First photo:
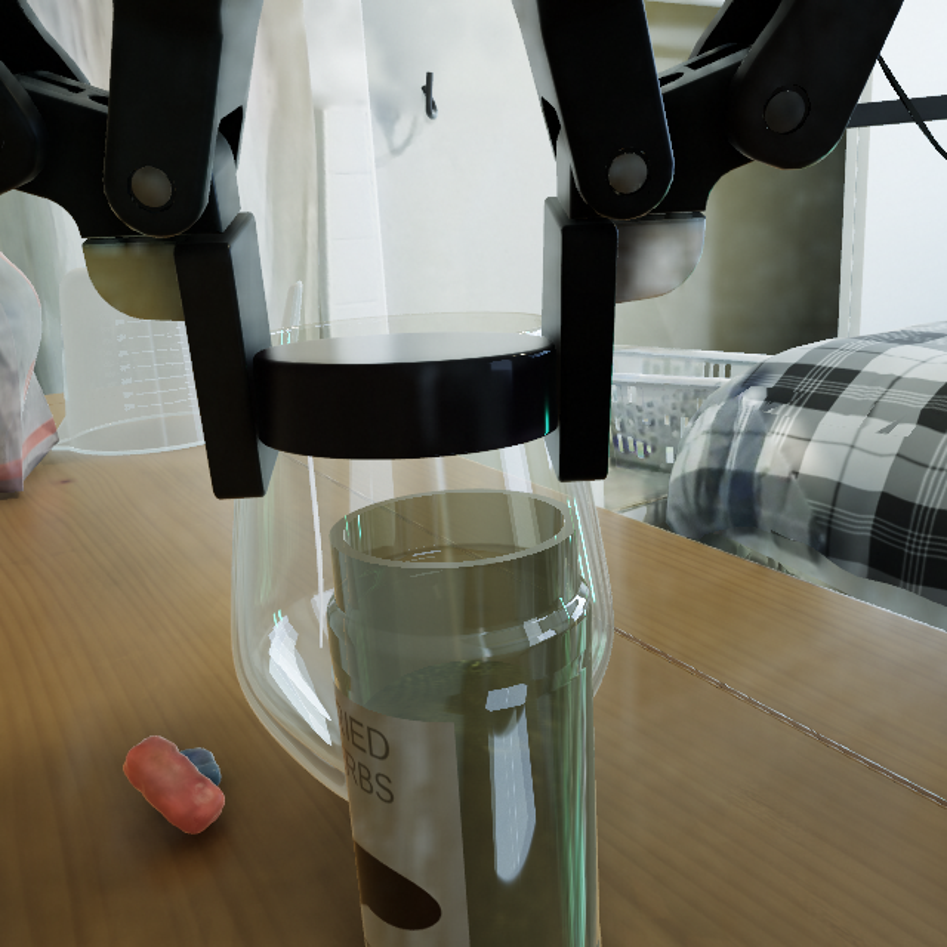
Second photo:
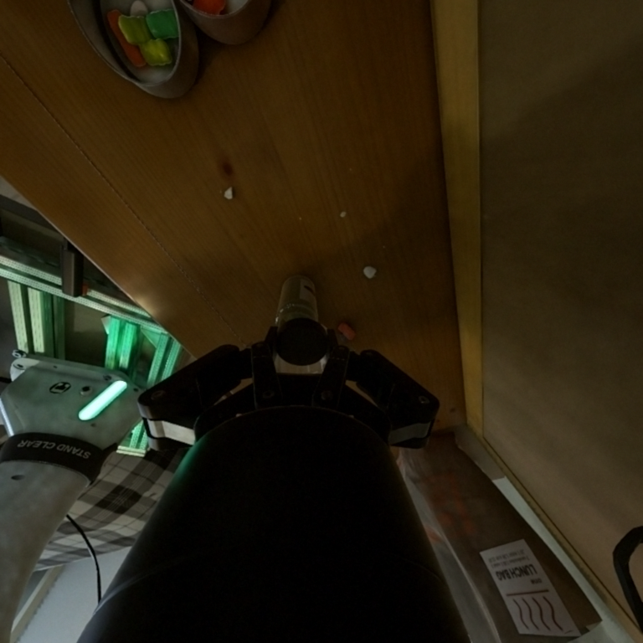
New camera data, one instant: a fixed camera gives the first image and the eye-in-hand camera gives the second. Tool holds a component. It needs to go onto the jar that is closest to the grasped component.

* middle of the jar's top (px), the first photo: (453, 523)
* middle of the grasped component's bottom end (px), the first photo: (410, 427)
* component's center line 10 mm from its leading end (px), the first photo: (407, 359)
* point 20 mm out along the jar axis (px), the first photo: (445, 396)
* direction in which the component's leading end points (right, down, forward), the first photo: [0.03, 0.97, 0.24]
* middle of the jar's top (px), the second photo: (296, 329)
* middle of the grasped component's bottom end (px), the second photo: (302, 338)
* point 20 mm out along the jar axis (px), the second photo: (295, 342)
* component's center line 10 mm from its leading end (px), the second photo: (301, 346)
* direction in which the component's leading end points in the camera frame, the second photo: [-0.04, -0.57, 0.82]
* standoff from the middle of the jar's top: 16 mm
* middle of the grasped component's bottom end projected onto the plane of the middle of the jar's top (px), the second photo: (302, 327)
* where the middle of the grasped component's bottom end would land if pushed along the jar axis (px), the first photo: (418, 529)
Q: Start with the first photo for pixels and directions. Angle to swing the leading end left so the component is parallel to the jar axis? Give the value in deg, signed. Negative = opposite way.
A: -1
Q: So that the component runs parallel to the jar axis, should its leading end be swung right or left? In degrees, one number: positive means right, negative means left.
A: 1
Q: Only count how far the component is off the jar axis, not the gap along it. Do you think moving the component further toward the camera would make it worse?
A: Yes
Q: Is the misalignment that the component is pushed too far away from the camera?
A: No
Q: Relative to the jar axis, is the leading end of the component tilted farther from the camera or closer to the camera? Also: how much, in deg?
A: closer, 1 degree
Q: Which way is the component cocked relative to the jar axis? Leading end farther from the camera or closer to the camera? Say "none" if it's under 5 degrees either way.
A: none
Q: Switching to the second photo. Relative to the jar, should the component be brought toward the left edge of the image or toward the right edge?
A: It should be brought toward the left edge.
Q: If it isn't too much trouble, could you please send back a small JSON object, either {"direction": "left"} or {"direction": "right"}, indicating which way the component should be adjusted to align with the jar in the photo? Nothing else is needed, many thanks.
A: {"direction": "left"}
